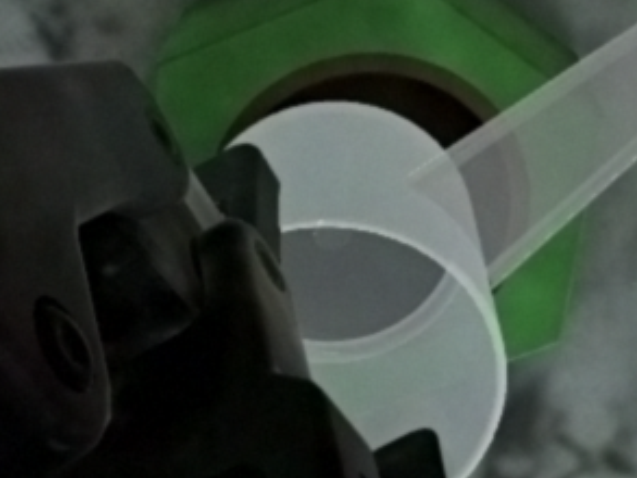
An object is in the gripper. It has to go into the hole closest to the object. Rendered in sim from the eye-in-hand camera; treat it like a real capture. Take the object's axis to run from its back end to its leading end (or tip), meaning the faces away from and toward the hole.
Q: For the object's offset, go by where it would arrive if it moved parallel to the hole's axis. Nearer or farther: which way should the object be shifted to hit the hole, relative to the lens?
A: Nearer

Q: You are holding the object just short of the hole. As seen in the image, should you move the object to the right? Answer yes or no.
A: Yes

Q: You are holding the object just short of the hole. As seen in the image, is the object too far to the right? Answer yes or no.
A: No
